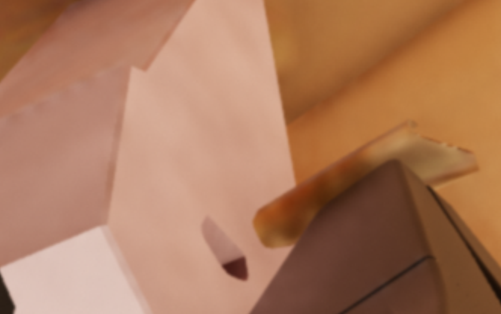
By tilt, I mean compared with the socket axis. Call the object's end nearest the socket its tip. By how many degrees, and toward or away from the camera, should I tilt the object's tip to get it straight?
5 degrees, away from the camera.

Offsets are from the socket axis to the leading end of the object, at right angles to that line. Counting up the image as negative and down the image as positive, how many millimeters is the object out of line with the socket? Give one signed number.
-1 mm
